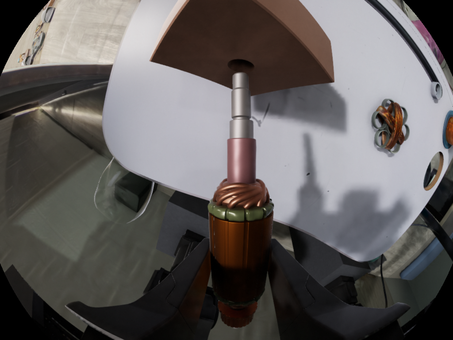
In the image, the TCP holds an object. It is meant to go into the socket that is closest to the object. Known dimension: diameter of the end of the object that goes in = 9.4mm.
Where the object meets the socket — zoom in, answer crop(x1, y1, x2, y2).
crop(160, 20, 290, 150)
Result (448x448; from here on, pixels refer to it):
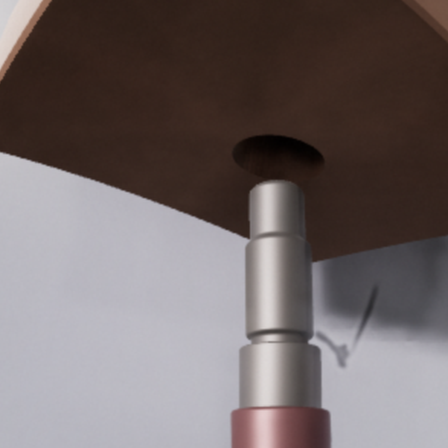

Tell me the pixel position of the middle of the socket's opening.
[278, 159]

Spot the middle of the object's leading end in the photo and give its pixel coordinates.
[276, 189]

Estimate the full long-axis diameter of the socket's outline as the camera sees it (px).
94

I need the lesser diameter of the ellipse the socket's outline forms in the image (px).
45

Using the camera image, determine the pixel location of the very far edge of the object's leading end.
[274, 200]

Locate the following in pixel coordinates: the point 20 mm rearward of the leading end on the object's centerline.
[279, 317]

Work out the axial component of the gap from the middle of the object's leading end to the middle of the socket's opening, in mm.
8

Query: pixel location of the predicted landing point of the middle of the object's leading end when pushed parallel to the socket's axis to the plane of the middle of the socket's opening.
[283, 145]

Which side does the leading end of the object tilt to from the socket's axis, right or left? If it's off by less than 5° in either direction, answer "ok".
Left

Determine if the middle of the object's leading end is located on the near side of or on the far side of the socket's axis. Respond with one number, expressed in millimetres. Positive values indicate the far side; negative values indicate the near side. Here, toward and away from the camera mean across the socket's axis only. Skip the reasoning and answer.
-5

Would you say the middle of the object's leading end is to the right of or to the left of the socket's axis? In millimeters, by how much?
0 mm

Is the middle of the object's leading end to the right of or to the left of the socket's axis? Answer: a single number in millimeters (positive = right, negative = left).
0

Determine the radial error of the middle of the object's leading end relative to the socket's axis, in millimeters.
5
